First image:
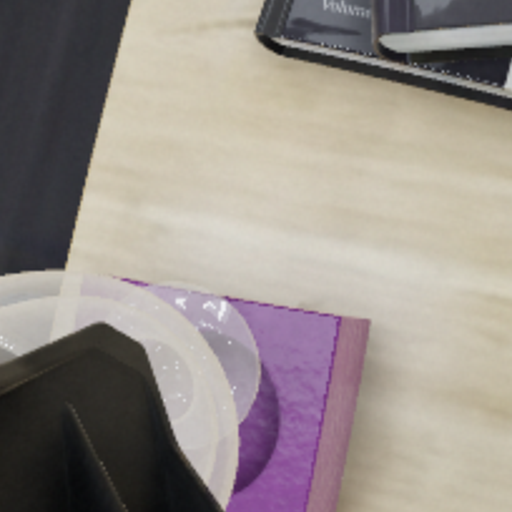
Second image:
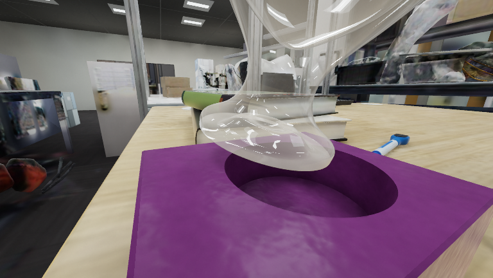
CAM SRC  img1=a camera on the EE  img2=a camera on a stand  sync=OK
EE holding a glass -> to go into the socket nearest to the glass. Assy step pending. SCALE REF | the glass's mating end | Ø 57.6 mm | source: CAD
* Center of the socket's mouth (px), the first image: [197, 415]
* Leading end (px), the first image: [177, 365]
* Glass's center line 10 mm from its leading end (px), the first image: [167, 372]
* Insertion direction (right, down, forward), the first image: [0.42, 0.15, 0.89]
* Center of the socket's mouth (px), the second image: [300, 164]
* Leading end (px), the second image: [264, 134]
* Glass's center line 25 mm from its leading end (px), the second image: [282, 77]
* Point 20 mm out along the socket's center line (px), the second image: [306, 114]
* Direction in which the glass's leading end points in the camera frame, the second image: [-0.25, 0.90, 0.35]
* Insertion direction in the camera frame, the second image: [-0.03, 0.96, 0.28]
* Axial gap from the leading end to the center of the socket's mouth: 8.7 mm
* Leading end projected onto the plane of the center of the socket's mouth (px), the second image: [263, 153]
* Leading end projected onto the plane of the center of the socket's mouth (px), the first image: [188, 364]
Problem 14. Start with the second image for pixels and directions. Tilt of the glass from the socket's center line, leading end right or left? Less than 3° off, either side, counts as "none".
Left
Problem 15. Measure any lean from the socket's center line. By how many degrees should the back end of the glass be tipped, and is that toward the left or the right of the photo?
14°, toward the left.
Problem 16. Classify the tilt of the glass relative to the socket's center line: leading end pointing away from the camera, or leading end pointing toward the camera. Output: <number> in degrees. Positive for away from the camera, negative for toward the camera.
2
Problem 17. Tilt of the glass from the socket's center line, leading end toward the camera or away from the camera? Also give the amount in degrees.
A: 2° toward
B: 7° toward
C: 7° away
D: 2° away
D
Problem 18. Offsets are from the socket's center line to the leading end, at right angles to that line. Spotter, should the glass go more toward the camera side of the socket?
Yes
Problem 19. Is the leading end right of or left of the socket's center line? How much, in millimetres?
Left, 15.8 mm
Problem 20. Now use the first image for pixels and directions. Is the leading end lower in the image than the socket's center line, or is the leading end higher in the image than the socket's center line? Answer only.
Higher
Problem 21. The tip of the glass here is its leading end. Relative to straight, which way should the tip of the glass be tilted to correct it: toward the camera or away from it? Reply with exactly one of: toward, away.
toward
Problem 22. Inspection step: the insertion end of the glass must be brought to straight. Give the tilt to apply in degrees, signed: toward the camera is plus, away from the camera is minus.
6°
